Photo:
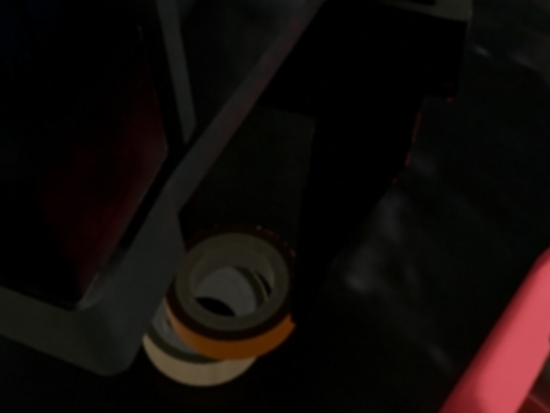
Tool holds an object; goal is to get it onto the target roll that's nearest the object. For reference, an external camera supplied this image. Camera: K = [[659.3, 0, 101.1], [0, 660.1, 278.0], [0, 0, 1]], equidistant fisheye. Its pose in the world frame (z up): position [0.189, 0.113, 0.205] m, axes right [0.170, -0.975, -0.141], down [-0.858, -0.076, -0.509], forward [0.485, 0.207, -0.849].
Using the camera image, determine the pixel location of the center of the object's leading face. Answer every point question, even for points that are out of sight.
(233, 300)
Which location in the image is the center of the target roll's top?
(202, 305)
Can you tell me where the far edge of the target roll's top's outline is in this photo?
(204, 249)
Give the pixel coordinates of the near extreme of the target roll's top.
(199, 366)
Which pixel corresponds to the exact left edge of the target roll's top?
(137, 303)
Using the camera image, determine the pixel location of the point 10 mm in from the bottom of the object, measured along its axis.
(232, 283)
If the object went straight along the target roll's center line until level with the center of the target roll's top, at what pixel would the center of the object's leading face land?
(233, 304)
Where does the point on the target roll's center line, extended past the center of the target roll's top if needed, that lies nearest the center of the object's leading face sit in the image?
(202, 300)
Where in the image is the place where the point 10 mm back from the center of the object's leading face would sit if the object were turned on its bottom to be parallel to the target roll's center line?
(235, 284)
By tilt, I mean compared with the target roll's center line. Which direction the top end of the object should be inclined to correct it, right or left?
It should be inclined to the right.
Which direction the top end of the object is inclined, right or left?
It is inclined to the left.
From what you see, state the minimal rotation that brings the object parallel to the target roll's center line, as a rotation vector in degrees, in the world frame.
[5, -1, 0]
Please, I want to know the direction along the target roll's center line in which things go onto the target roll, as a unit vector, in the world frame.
[0.00, 0.00, -1.00]
